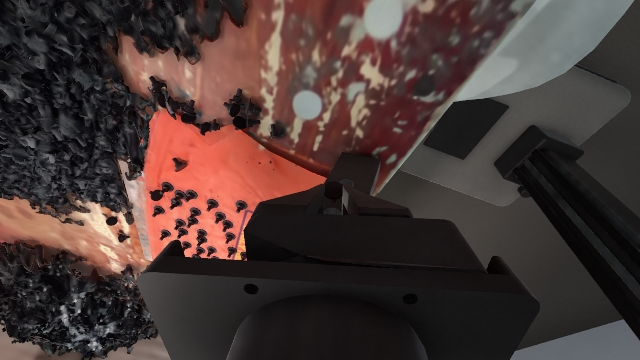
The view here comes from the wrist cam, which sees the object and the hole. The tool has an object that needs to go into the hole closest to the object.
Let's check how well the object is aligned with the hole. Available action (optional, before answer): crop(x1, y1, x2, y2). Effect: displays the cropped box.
crop(270, 150, 370, 250)
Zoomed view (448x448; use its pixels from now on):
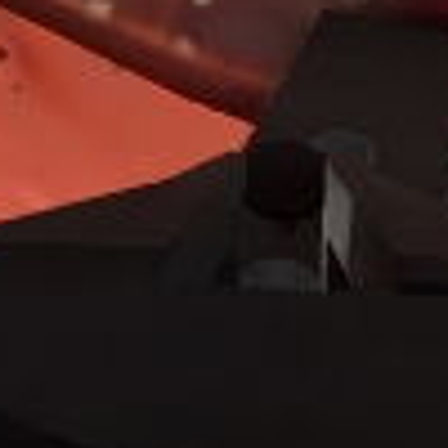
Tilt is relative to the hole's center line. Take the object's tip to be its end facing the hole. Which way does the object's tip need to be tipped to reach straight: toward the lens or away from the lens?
Toward the lens, by 12°.
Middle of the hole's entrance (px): (279, 285)
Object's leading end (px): (283, 228)
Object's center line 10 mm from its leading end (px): (284, 189)
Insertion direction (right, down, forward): [0.00, 0.78, 0.62]
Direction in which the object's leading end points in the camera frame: [0.02, 0.64, 0.77]
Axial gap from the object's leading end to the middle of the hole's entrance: 14.9 mm
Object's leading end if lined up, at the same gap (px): (282, 218)
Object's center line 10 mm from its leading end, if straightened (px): (285, 178)
